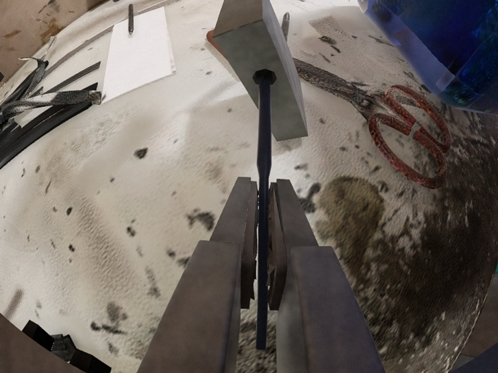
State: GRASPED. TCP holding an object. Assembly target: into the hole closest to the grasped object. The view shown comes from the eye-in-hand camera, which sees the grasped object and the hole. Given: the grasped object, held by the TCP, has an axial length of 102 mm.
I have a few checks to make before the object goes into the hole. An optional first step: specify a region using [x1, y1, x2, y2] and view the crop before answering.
[210, 50, 310, 150]
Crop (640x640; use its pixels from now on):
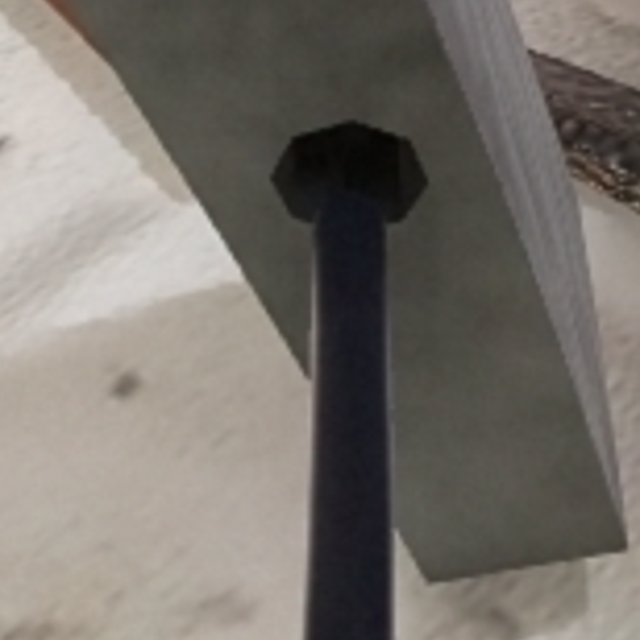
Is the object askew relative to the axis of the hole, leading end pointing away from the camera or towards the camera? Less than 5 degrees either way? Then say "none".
Away
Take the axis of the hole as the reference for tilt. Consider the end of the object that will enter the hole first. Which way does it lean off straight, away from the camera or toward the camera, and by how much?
Away from the camera, 7°
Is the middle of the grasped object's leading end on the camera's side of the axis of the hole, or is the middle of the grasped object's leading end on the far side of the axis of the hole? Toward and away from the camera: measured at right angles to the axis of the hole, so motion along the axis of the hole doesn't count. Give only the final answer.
Far side
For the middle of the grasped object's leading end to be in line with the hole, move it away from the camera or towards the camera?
Towards
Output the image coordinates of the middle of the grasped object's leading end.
(349, 218)
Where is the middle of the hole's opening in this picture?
(349, 179)
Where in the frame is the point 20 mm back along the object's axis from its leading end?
(351, 397)
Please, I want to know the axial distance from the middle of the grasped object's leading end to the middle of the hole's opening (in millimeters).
2
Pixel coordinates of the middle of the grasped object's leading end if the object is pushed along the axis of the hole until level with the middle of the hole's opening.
(349, 196)
